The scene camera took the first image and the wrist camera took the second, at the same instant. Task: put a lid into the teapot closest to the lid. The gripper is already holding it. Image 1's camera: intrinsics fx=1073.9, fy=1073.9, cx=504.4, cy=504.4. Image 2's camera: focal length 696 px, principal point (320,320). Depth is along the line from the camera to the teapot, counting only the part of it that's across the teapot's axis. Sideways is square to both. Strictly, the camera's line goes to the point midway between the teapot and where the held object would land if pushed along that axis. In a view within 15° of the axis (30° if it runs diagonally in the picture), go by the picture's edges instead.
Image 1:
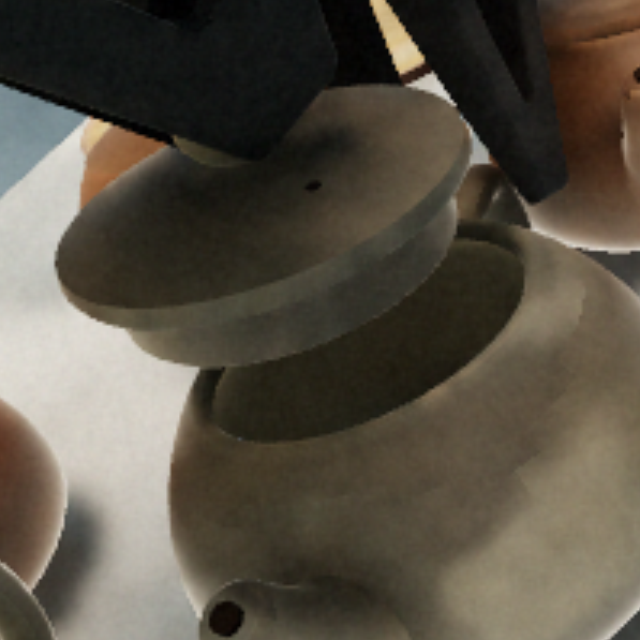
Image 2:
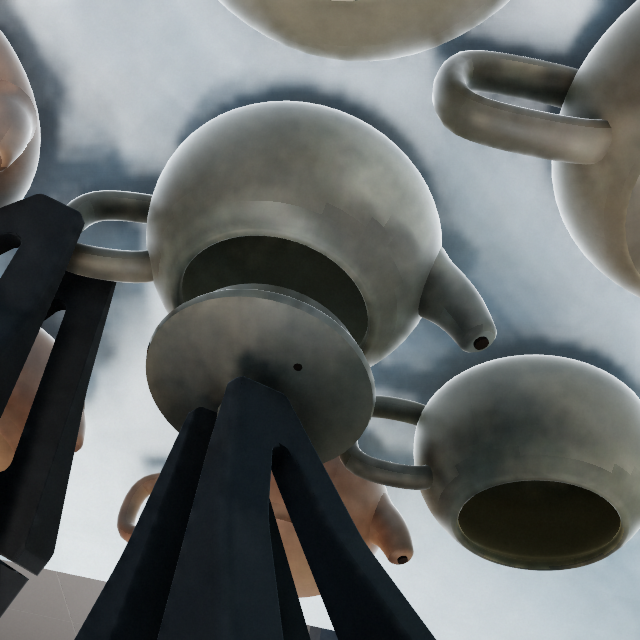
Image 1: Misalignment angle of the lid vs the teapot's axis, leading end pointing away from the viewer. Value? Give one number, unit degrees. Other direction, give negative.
4

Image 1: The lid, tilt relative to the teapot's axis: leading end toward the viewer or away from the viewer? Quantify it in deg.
4° away

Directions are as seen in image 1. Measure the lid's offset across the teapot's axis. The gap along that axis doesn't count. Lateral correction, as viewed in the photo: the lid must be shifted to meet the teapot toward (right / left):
Right

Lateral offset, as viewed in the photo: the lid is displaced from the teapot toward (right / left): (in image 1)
Left

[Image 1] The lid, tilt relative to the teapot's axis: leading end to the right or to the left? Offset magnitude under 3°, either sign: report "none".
Left
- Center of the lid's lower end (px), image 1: (292,262)
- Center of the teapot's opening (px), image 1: (362,324)
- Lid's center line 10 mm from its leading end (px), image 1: (261,190)
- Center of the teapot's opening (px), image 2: (272,313)
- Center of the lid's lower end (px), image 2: (267,360)
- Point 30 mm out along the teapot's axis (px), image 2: (242,409)
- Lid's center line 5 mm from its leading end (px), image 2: (263,374)
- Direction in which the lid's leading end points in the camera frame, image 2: [0.15, -0.59, 0.79]
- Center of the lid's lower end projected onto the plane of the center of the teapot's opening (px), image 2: (277,326)
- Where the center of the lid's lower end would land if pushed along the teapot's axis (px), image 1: (332,336)
